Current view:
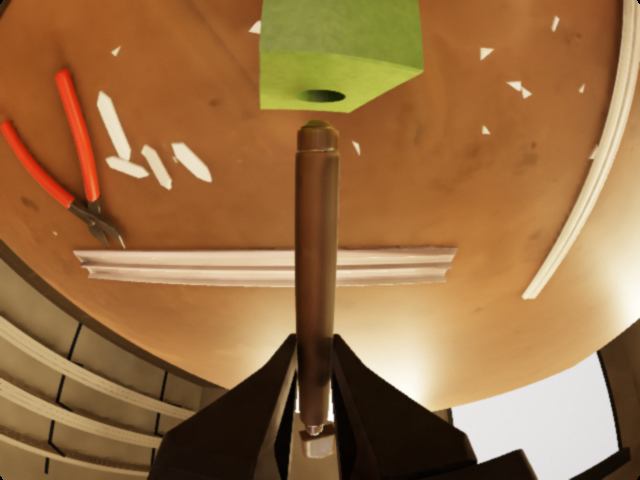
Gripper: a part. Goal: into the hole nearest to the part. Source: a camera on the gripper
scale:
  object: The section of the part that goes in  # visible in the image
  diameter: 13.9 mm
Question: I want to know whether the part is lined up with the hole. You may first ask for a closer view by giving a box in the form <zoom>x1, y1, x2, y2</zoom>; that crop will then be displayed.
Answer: <zoom>210, 20, 450, 260</zoom>
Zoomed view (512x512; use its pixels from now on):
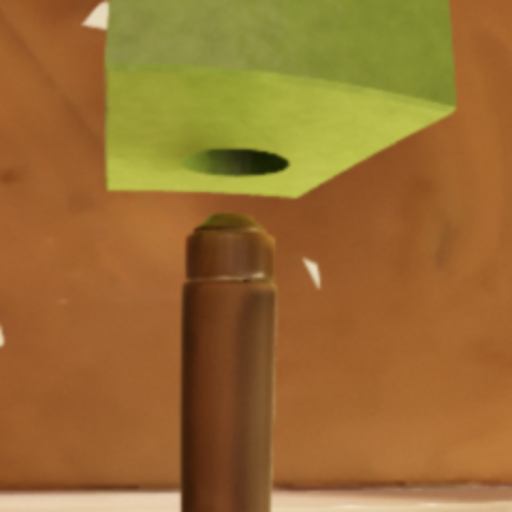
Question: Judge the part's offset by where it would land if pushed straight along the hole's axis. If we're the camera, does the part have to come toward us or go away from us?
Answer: toward us
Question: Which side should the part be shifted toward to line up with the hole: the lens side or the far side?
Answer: the lens side
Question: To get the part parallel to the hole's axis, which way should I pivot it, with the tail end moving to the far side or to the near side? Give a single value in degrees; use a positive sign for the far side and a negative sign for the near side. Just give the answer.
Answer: -1
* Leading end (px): (230, 215)
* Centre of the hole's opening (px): (234, 163)
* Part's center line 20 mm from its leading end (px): (228, 348)
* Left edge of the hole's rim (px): (179, 163)
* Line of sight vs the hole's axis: 75°
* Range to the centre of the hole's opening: 8.6 cm
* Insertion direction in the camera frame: [0.02, -0.97, -0.26]
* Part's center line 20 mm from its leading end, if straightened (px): (228, 348)
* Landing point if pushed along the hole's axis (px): (231, 171)
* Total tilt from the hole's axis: 1°
